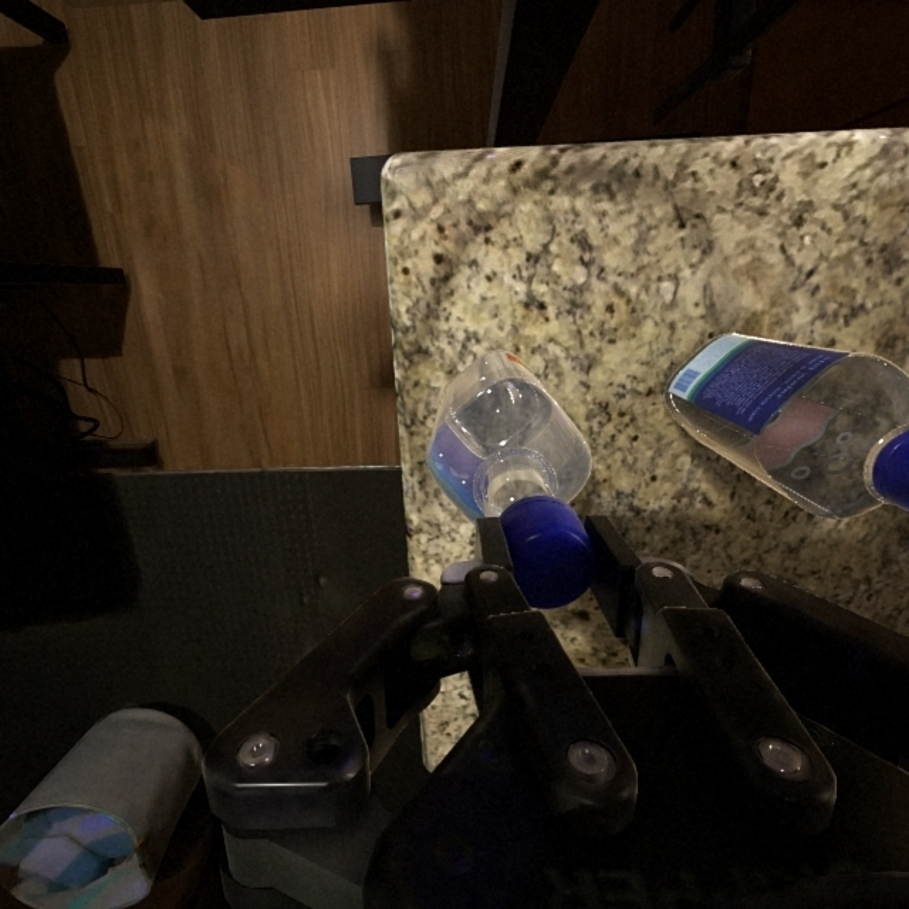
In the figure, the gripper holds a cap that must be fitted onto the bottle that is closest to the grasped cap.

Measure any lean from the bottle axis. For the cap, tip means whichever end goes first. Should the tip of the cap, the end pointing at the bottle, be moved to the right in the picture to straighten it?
Yes
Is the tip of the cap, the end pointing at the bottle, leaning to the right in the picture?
No
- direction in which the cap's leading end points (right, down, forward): [-0.03, -0.34, 0.94]
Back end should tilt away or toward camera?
toward
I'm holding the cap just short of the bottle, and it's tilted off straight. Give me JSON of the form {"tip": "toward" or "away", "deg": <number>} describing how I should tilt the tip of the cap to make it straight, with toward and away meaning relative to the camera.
{"tip": "away", "deg": 3}
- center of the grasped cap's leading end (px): (536, 535)
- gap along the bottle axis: 5 mm
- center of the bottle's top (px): (520, 509)
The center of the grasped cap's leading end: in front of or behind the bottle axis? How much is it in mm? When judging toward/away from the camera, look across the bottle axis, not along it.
behind, 9 mm
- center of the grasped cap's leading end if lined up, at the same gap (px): (522, 515)
